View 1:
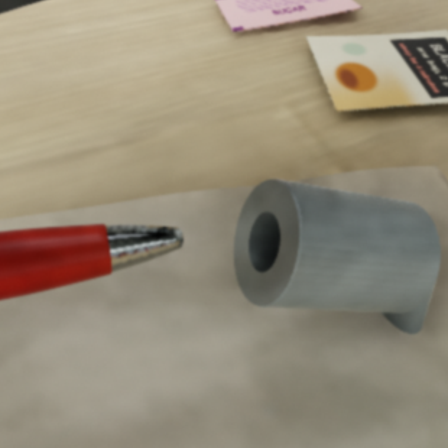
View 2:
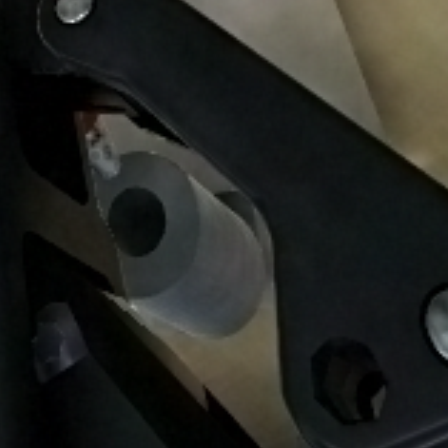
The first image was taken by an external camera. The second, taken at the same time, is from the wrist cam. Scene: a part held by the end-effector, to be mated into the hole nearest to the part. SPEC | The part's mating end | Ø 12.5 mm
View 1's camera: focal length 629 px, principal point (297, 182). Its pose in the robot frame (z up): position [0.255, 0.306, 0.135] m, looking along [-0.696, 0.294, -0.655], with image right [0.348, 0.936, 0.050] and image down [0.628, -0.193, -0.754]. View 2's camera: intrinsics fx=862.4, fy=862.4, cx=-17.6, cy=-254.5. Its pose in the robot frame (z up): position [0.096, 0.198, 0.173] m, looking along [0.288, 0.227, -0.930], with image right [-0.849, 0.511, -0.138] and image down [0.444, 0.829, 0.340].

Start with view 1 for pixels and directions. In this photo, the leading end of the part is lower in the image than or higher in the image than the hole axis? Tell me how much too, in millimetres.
0.8 mm lower

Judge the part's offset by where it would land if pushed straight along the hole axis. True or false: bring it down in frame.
False

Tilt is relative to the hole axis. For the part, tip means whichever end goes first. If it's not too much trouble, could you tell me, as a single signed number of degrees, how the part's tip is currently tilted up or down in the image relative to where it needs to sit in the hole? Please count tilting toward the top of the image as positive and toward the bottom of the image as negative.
+14.8°

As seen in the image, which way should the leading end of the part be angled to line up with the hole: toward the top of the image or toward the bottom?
bottom

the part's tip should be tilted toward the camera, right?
no

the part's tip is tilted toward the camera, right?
yes

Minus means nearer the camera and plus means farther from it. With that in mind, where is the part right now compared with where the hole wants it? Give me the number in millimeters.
+5.4 mm

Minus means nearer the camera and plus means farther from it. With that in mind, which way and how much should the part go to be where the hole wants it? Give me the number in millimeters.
-5.4 mm

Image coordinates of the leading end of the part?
(182, 237)

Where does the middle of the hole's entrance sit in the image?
(263, 241)

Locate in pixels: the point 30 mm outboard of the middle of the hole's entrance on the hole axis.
(130, 227)

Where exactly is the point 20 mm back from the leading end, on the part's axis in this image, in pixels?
(82, 252)

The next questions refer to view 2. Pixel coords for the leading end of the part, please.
(112, 170)

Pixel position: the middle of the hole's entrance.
(135, 221)

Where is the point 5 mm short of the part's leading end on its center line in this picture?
(100, 153)

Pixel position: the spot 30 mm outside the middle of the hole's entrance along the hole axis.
(69, 176)

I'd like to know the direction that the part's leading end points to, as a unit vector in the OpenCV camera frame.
[0.51, 0.80, 0.31]

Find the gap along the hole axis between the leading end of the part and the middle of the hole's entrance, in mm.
16.8

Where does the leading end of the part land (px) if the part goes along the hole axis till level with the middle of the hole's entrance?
(146, 195)

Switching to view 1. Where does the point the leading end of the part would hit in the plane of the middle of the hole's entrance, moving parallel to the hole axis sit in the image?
(251, 244)

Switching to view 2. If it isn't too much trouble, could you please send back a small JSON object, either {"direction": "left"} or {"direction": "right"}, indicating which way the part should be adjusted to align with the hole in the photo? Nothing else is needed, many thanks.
{"direction": "left"}
